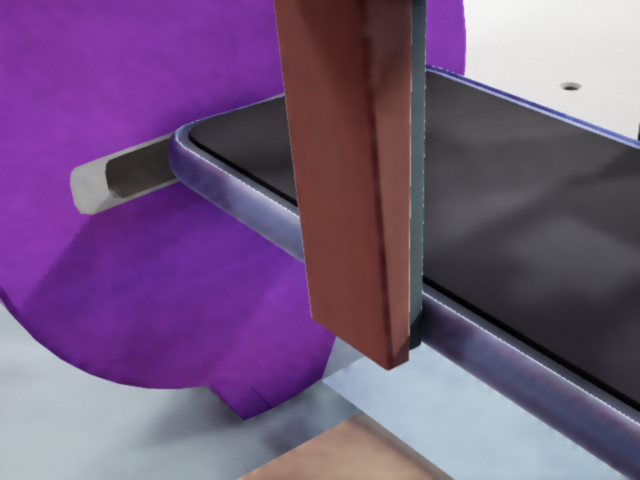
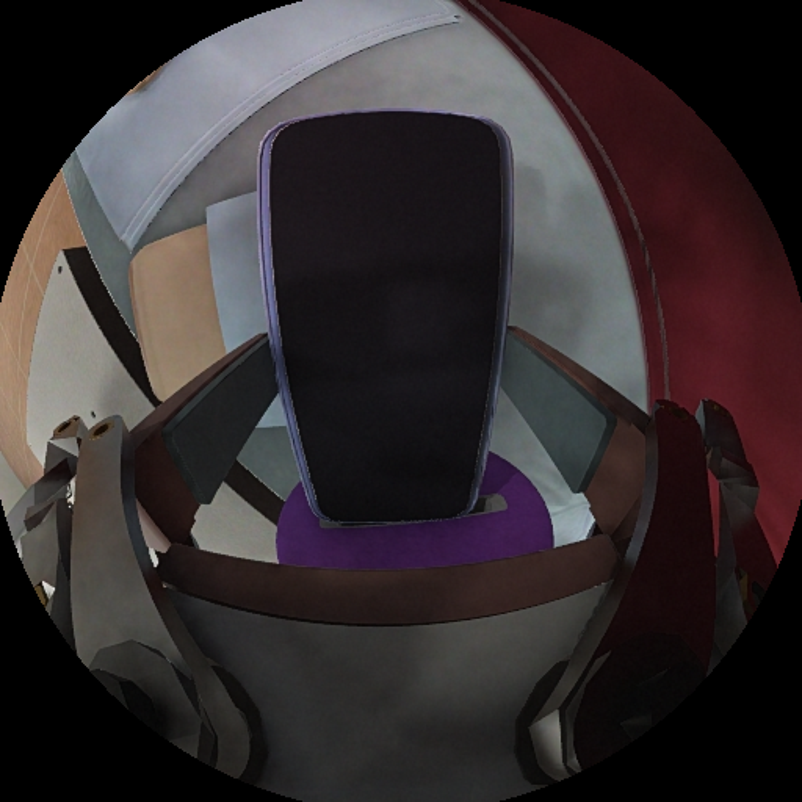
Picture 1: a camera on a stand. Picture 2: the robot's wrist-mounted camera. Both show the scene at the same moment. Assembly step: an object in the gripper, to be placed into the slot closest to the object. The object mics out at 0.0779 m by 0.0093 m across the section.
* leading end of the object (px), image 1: (293, 107)
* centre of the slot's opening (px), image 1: (256, 127)
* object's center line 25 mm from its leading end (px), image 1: (358, 138)
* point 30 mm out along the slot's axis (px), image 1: (335, 168)
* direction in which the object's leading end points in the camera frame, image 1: [-0.60, -0.37, 0.71]
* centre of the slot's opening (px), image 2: (415, 513)
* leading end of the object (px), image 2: (394, 517)
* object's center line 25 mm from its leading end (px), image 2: (392, 481)
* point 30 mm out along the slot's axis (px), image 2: (416, 468)
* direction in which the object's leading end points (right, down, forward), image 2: [0.01, 0.88, 0.47]
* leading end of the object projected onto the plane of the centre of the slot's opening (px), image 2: (394, 518)
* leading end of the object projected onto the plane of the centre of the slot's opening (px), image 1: (292, 106)
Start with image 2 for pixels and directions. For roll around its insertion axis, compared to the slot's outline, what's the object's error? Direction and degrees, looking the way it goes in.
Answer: Clockwise 3°
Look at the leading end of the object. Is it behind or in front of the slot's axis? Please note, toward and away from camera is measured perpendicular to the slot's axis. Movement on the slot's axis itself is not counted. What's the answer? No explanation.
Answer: in front
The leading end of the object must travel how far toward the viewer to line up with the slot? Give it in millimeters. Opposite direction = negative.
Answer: -2.9
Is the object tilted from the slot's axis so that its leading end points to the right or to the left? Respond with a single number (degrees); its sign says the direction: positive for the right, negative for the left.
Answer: -1
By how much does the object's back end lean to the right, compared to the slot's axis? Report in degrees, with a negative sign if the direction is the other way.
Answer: 1
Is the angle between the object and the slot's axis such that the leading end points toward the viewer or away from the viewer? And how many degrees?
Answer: 0°
